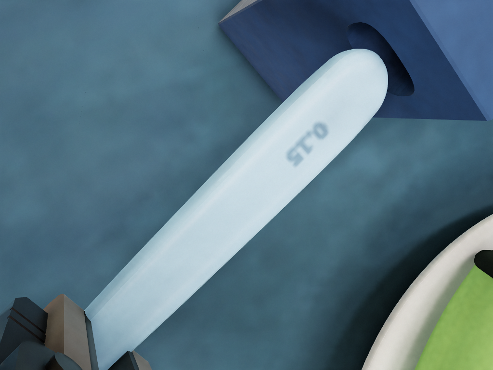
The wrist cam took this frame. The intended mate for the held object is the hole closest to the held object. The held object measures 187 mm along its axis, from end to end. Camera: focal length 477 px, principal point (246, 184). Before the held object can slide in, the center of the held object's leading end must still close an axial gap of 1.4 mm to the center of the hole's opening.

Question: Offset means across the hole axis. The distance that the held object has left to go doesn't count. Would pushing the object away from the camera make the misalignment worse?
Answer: No
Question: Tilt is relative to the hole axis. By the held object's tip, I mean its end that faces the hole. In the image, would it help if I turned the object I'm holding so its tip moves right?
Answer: No
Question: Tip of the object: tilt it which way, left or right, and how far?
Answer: 3.1° to the left
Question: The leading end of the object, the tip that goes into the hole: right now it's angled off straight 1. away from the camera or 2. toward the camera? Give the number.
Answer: 2
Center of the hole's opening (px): (379, 61)
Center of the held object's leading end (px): (380, 59)
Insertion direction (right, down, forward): [0.68, -0.72, 0.14]
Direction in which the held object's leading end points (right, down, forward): [0.73, -0.69, 0.02]
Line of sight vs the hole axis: 61.3°
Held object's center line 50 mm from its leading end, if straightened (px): (207, 241)
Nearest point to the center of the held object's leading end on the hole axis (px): (375, 65)
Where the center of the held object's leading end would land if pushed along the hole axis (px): (385, 54)
